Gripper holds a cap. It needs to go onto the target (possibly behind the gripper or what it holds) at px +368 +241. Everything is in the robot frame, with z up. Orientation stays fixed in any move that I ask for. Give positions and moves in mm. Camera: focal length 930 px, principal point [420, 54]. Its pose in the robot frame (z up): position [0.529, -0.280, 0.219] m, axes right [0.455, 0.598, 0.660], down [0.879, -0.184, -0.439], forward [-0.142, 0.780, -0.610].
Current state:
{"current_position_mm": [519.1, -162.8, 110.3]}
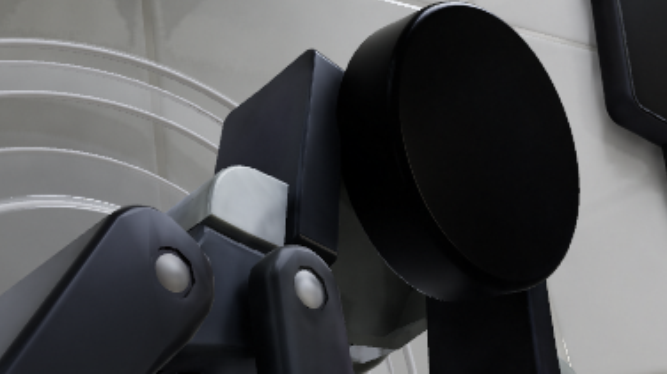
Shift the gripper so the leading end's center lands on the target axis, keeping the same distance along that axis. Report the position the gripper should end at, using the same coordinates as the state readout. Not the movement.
[526.0, -155.4, 110.3]

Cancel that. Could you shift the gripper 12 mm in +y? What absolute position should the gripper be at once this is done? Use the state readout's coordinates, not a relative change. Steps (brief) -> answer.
Now at [519.1, -162.8, 110.3]
Move by [0.0, 12.0, 0.0]
x: 519.1 + 0.0 = 519.1
y: -162.8 + 12.0 = -150.8
z: 110.3 + 0.0 = 110.3
Final answer: [519.1, -150.8, 110.3]
